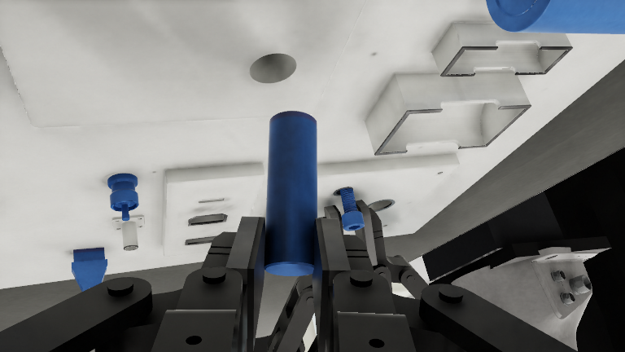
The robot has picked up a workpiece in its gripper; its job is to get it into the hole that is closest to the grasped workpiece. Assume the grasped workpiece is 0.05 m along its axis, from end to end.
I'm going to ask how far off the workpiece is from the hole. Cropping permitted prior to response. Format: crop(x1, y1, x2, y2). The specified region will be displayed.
crop(130, 0, 410, 280)
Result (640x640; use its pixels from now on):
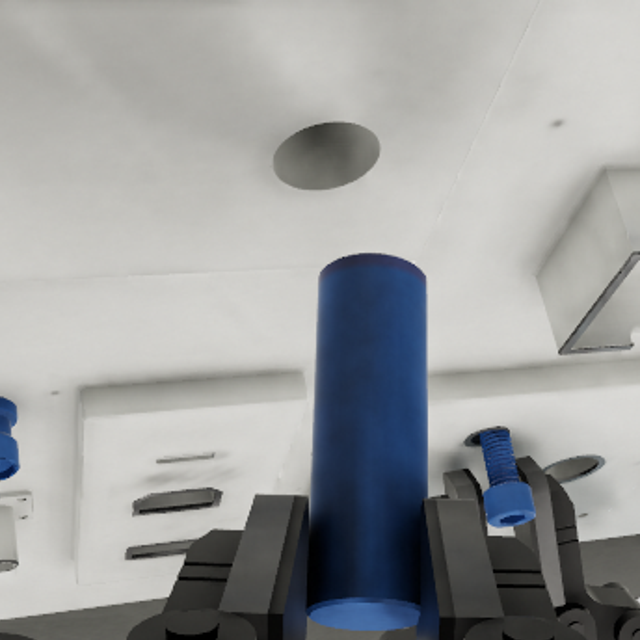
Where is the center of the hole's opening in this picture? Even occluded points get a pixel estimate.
(327, 158)
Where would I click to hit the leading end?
(372, 278)
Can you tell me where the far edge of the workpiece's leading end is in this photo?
(378, 304)
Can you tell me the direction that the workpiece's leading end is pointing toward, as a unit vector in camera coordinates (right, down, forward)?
[0.00, -0.92, 0.40]
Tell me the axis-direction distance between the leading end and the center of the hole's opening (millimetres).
22.6 mm
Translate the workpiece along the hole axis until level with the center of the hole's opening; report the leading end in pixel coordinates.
(343, 154)
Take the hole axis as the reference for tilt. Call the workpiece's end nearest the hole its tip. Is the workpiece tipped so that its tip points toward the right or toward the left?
Its tip points toward the right.
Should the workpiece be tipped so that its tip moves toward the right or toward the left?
Its tip should move toward the left.
